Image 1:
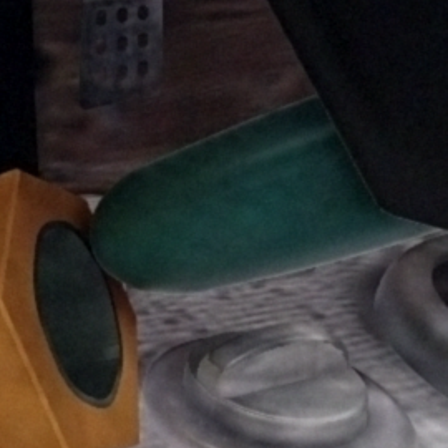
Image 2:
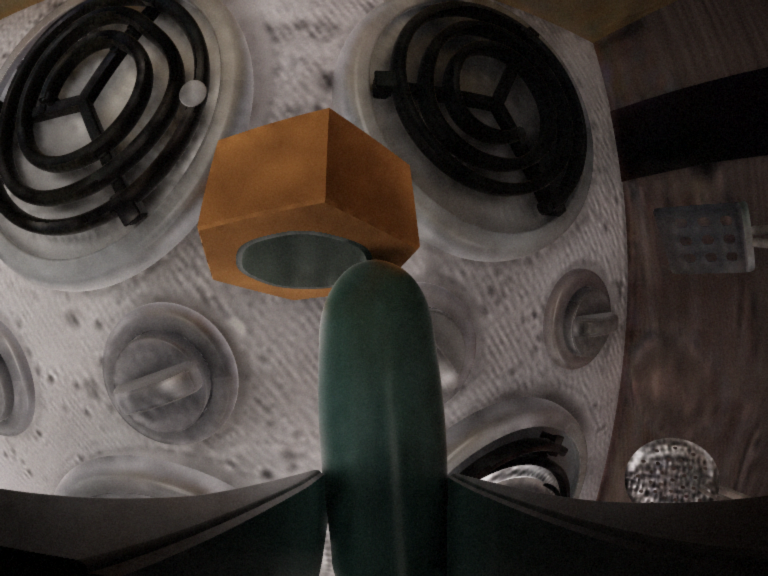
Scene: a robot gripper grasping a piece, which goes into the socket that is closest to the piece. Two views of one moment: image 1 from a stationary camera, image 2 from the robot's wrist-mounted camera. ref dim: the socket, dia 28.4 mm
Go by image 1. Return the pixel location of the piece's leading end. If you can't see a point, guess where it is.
(96, 250)
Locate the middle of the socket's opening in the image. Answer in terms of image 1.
(81, 309)
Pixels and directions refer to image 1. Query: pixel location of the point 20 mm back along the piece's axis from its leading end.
(206, 213)
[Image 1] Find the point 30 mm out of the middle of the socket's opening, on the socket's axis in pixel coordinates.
(281, 267)
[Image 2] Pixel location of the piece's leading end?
(372, 264)
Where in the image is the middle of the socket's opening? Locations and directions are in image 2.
(304, 265)
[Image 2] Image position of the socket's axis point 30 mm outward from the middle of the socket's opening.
(304, 403)
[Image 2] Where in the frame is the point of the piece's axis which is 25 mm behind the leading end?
(379, 378)
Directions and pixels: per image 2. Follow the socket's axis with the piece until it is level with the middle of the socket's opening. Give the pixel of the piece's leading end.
(372, 261)
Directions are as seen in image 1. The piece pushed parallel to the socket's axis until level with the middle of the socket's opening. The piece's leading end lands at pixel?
(92, 251)
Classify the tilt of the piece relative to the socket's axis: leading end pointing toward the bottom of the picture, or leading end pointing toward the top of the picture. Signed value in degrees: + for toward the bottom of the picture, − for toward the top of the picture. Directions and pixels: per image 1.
3
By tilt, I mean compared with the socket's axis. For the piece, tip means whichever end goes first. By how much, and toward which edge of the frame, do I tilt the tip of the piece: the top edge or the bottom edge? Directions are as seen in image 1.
3° toward the top edge
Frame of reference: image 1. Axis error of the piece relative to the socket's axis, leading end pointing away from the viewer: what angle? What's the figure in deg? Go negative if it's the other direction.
2
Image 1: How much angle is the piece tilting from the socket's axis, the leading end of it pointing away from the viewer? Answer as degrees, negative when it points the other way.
2
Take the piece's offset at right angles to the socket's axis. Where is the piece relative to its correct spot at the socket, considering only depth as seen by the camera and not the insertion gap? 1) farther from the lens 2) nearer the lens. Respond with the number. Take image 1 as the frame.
1
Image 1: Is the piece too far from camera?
Yes
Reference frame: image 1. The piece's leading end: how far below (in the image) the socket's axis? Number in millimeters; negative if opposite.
-9
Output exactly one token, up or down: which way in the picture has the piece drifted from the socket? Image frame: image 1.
up
